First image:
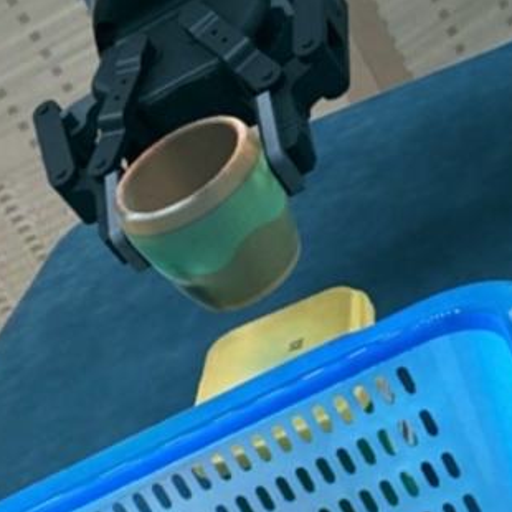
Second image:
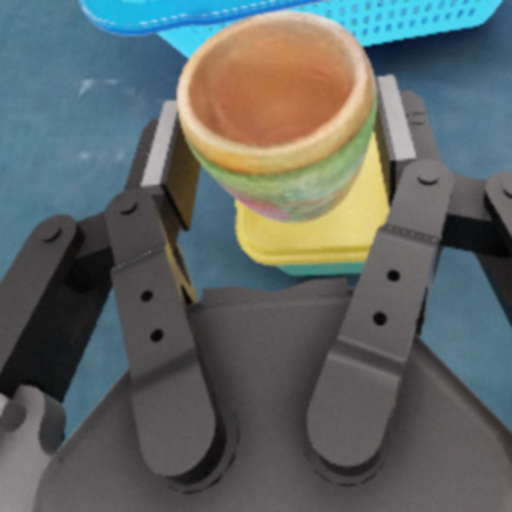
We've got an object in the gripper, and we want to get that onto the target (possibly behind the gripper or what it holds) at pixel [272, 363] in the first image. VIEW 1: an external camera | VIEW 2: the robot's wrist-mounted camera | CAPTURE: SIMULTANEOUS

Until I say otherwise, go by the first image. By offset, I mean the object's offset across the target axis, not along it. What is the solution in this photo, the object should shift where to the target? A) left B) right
A
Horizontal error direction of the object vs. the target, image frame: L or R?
R
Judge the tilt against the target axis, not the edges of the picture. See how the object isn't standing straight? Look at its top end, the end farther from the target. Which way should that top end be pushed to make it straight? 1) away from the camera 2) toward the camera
1
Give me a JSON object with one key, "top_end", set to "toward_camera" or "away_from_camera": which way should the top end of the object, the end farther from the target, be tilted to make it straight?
{"top_end": "away_from_camera"}
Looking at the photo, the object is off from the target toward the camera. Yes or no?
No
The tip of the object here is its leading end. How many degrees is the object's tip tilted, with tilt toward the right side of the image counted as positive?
3°
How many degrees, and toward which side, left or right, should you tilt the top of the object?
3 degrees, right
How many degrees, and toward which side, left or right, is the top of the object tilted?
3 degrees, left
